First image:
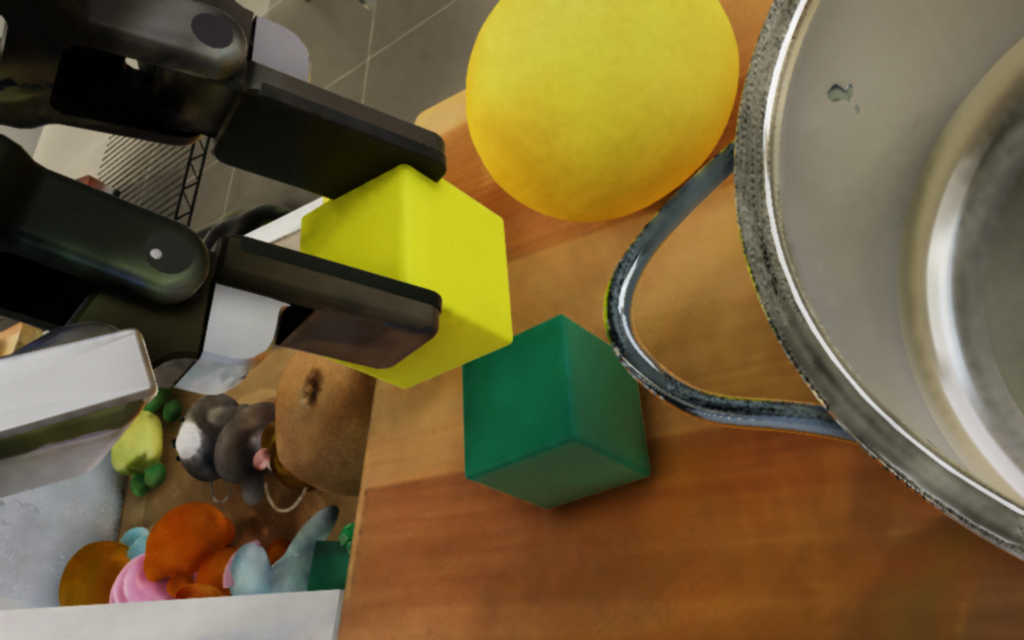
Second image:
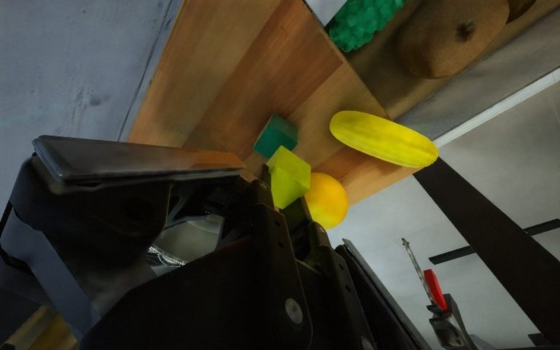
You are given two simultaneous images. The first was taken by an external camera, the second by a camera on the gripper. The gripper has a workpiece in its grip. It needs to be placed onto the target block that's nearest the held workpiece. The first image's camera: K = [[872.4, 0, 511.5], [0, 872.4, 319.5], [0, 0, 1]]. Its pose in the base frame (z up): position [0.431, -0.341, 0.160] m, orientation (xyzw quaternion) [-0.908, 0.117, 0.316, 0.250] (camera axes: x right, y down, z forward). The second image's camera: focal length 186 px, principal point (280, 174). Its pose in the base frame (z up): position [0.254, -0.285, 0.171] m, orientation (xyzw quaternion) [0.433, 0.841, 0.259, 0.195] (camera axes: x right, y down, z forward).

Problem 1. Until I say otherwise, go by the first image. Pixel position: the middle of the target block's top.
(512, 395)
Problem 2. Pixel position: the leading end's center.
(455, 304)
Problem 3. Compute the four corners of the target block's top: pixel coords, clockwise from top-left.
(459, 358), (562, 310), (575, 438), (462, 480)
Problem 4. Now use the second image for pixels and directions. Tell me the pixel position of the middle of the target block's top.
(274, 146)
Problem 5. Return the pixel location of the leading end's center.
(285, 167)
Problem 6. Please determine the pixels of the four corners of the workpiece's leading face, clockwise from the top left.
(281, 144), (311, 165), (289, 187), (261, 168)
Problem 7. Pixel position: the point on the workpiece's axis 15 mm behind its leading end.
(283, 178)
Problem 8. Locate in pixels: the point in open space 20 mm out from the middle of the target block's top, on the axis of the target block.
(271, 159)
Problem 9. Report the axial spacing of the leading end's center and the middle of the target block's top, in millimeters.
18
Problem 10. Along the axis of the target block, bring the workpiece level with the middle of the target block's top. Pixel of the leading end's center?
(287, 155)
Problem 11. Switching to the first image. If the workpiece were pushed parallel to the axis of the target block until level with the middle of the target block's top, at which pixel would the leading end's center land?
(511, 337)
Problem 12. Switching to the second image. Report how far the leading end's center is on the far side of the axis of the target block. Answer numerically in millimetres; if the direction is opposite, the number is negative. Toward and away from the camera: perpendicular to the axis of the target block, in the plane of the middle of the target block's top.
6
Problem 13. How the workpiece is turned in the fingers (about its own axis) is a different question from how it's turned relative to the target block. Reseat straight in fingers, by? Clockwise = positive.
+5°
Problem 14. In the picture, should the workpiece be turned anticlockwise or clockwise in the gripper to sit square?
clockwise
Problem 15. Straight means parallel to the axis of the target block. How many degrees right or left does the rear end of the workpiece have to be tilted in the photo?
3° right.
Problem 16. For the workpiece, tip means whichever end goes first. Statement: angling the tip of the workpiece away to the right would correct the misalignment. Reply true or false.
false
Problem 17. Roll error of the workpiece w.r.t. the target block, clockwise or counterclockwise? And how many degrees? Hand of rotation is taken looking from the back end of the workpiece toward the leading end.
1° clockwise
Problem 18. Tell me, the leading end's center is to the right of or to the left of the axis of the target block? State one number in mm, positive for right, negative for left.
12
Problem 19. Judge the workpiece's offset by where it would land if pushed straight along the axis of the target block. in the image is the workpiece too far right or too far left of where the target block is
too far right
